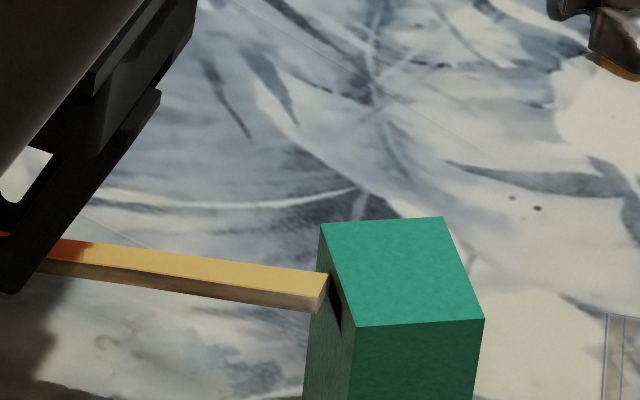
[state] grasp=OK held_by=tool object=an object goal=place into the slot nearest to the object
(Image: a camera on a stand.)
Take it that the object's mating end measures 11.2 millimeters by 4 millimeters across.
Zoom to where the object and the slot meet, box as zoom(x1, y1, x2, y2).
zoom(180, 170, 410, 400)
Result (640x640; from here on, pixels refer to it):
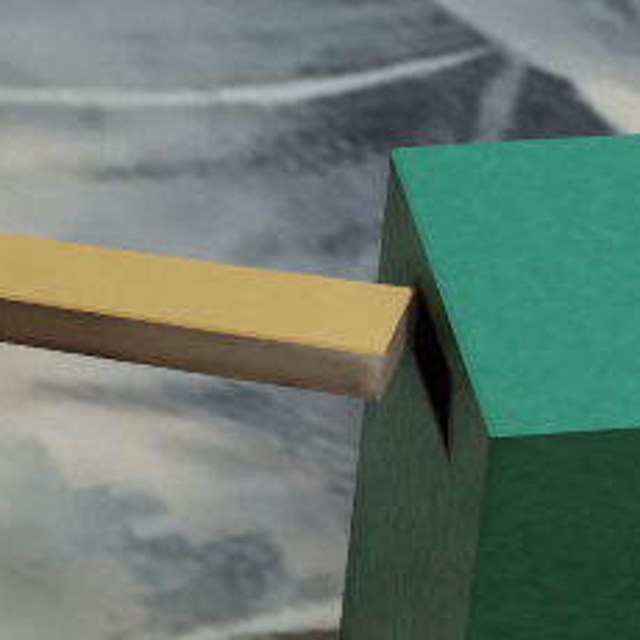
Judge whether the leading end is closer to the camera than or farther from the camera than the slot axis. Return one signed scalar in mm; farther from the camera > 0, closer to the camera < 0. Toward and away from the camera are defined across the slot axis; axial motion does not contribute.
-0.4
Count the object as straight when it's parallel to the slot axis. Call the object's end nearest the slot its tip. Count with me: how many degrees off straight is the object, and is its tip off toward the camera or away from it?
27 degrees, toward the camera.
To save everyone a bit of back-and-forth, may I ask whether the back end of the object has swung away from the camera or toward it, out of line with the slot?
Away
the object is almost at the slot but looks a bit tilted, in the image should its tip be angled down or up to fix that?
its tip should be angled up.
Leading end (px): x=397, y=343
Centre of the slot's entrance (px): x=433, y=368
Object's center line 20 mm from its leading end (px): x=171, y=312
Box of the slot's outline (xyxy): [413, 294, 450, 450]
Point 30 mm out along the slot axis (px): x=83, y=391
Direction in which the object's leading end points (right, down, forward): [0.96, 0.12, -0.26]
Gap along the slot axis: 3.1 mm
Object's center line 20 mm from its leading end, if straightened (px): x=164, y=358
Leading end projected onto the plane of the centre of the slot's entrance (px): x=432, y=341
